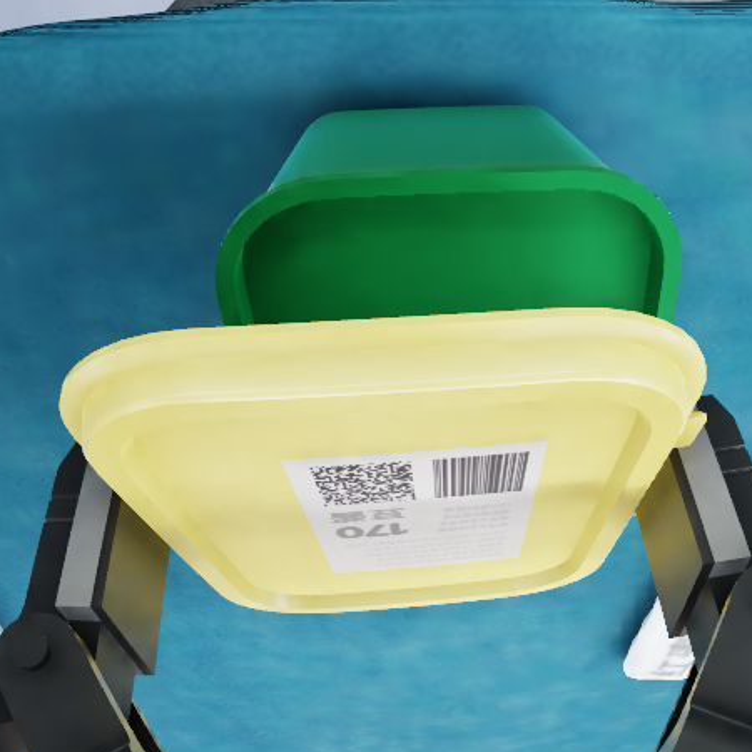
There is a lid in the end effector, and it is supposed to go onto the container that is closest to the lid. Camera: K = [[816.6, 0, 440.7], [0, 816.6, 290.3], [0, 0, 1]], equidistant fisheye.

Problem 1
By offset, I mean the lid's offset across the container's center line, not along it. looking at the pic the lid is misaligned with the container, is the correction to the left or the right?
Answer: to the right
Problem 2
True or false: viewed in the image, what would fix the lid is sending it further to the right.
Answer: True
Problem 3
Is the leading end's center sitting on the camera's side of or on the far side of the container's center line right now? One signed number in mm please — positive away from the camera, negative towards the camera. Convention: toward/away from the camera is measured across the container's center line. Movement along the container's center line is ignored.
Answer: -6.6
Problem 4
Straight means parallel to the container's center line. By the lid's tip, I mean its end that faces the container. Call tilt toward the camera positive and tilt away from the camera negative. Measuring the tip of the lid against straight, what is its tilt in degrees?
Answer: +20°
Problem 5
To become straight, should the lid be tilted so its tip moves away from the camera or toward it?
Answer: It should be tilted so its tip moves away from the camera.
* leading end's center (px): (401, 498)
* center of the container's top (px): (458, 415)
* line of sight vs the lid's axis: 69 degrees
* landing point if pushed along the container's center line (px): (395, 392)
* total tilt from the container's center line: 20 degrees
